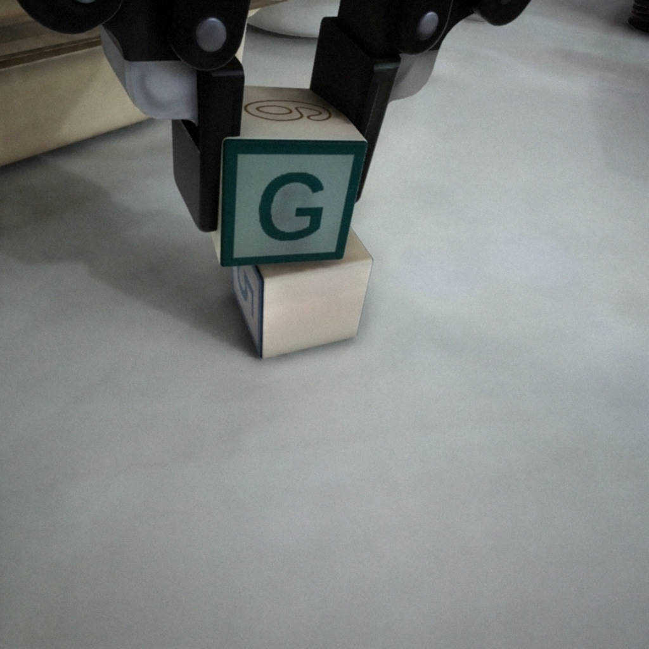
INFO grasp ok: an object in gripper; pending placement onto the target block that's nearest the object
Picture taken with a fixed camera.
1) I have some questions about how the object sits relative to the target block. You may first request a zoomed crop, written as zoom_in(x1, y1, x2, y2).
zoom_in(120, 30, 500, 410)
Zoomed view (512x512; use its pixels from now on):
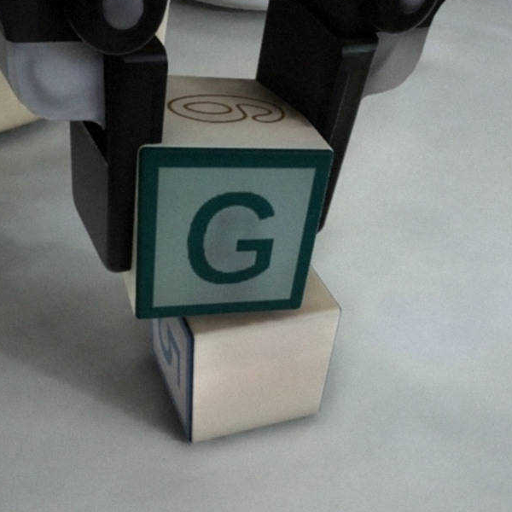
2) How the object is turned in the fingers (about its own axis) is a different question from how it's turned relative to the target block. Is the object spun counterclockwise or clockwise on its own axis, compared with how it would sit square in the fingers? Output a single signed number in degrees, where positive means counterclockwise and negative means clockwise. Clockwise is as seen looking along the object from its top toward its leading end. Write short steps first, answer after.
Across its leading end, its midline runs from [120, 272] to [276, 265]
Square in the fingers, that would run from [125, 282] to [270, 257]
So it's rolled about 12° clockwise
So: -12
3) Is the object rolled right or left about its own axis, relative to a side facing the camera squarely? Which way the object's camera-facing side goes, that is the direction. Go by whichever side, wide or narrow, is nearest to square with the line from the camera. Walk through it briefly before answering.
Across its leading end, its midline runs from [120, 272] to [276, 265]
Square to the camera, that would run from [120, 259] to [280, 278]
So it's rolled about 17° right
So: Right
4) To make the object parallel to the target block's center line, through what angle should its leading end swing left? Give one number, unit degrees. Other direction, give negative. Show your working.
Leading end at [201, 269]
20 mm back along its center line: [211, 167]
If it were straight, that would be at [204, 171]
The difference has a component of 6.0 px right
At about 6.0 px/mm, that's 6.0 / 6.0 = 1.0 mm
Its top leans asin(1.0 / 20) = 3° that way, so its leading end points left
So: -3
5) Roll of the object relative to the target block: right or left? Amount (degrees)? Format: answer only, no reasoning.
Left, 5 degrees
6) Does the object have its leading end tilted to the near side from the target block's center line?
Yes
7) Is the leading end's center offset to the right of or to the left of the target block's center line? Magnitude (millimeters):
Left, 7.8 mm
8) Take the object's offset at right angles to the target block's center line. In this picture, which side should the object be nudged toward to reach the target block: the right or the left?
It should be nudged toward the right.
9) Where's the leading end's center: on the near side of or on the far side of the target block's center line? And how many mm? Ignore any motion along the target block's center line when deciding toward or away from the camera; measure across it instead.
Near side, 3.6 mm
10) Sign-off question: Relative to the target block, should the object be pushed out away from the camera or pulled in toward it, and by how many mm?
Out away from the camera, 3.6 mm
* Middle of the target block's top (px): [242, 273]
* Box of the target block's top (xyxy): [145, 221, 345, 338]
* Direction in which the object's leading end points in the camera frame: [-0.15, 0.73, 0.66]
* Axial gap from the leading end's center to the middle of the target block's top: 3.0 mm
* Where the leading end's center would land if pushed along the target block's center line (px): [201, 282]
